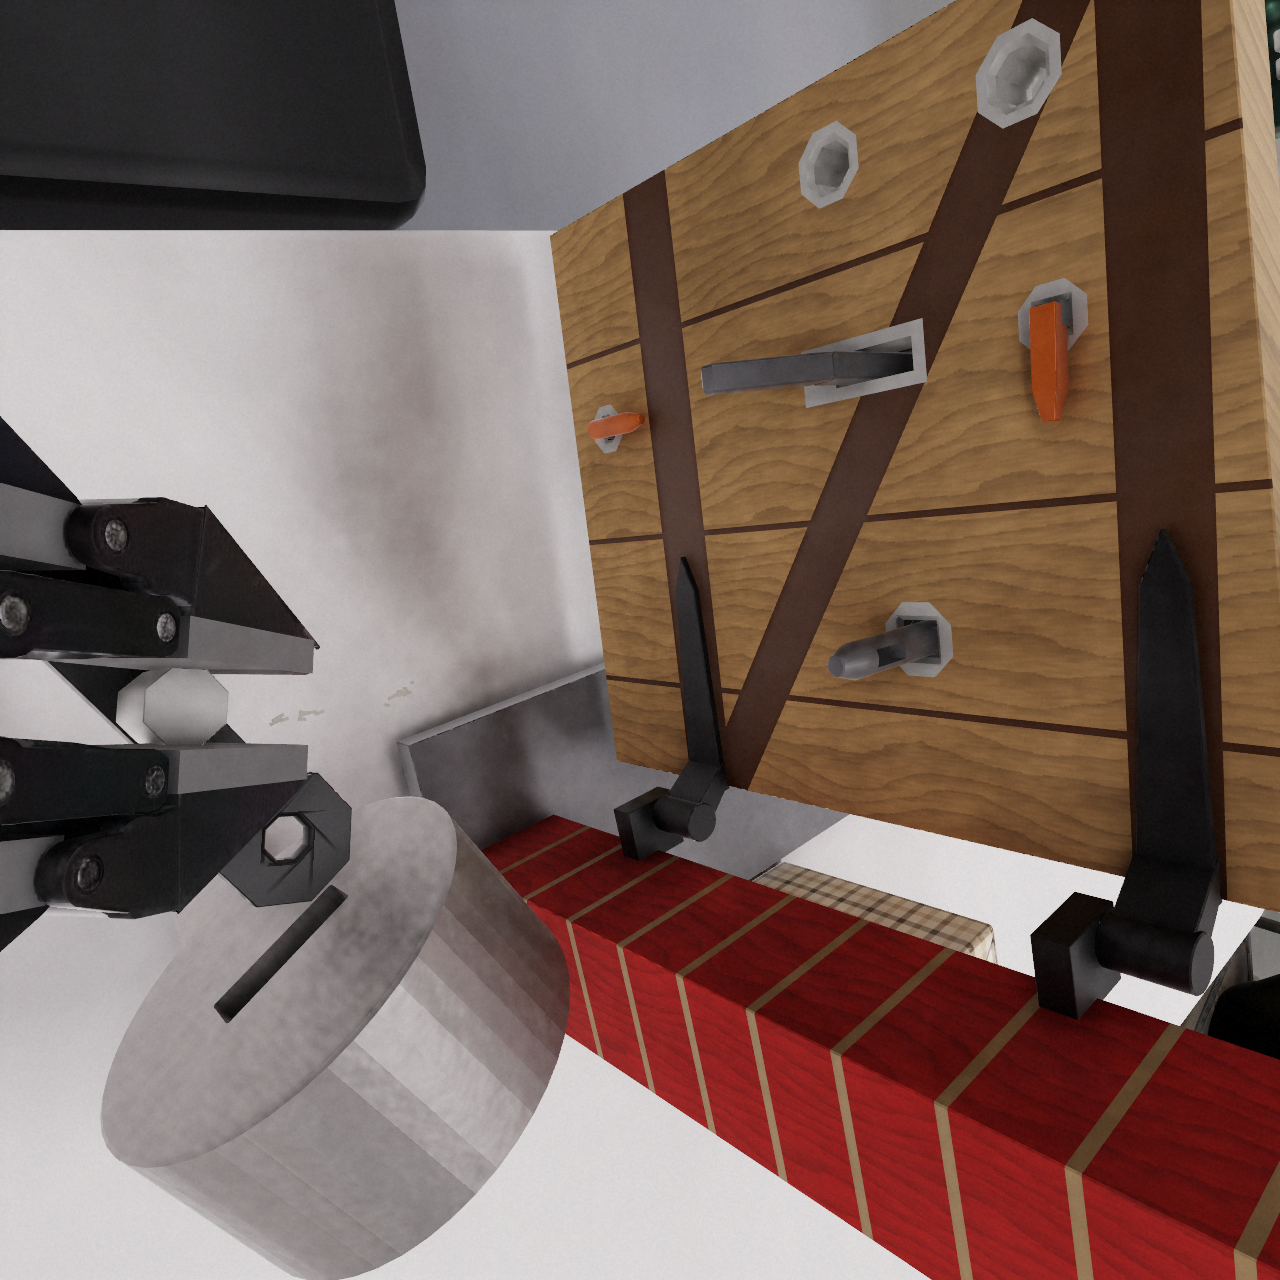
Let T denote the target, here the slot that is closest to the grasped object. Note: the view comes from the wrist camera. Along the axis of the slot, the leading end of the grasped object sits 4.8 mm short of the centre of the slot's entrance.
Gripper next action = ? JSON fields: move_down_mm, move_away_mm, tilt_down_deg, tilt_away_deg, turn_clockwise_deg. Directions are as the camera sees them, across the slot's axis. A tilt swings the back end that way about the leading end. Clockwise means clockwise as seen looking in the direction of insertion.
{"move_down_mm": 15.3, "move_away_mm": 1.2, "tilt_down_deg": 0, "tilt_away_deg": -3, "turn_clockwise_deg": 5}
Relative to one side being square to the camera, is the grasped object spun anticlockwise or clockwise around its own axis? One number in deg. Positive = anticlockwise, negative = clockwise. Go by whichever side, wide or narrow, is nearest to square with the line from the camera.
9
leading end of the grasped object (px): (326, 878)
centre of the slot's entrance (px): (282, 950)
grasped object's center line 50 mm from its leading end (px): (149, 704)
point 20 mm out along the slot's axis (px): (213, 887)
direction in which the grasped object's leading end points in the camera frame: [0.53, 0.76, 0.38]
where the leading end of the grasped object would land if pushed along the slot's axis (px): (341, 893)
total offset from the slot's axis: 15.3 mm
